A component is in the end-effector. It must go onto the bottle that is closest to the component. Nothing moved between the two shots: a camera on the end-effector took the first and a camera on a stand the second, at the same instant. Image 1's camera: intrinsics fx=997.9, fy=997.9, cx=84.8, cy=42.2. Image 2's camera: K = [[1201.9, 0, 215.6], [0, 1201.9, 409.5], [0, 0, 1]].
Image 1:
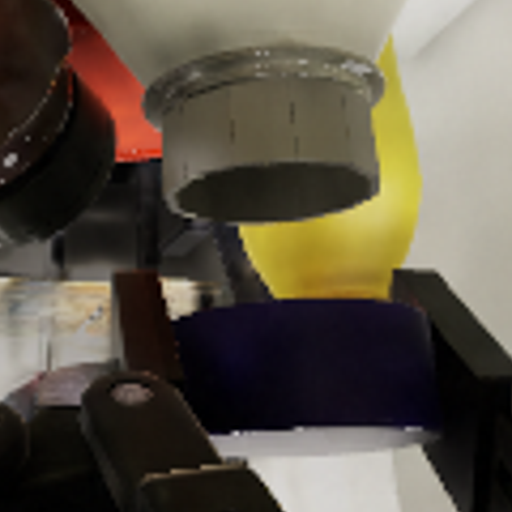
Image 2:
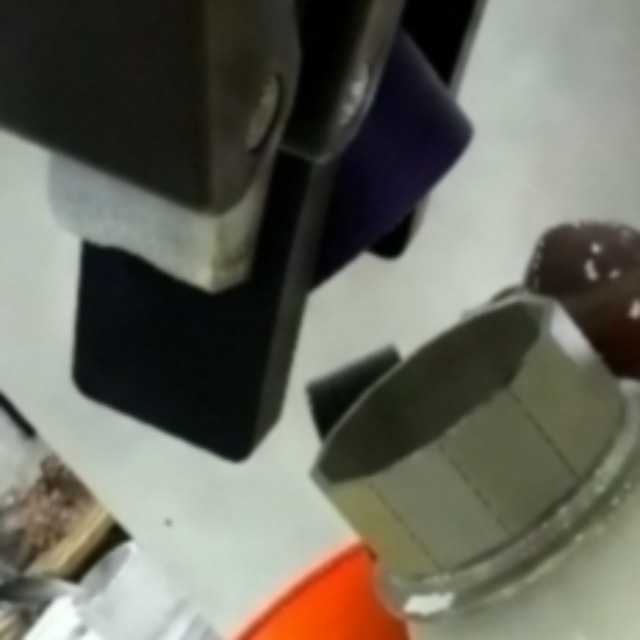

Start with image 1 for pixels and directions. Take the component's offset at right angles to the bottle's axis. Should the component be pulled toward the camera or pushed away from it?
pushed
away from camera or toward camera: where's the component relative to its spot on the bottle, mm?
toward camera, 2.0 mm
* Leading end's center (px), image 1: (287, 325)
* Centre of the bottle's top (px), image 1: (271, 195)
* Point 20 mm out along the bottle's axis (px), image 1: (284, 320)
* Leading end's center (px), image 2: (326, 242)
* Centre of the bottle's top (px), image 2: (426, 389)
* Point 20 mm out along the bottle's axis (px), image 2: (320, 258)
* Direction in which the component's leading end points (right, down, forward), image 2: [0.62, 0.76, 0.21]
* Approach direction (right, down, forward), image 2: [0.64, 0.74, 0.19]
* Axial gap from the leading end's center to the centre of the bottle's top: 21.2 mm
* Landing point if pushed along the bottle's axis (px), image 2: (440, 382)
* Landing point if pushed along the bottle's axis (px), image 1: (273, 191)
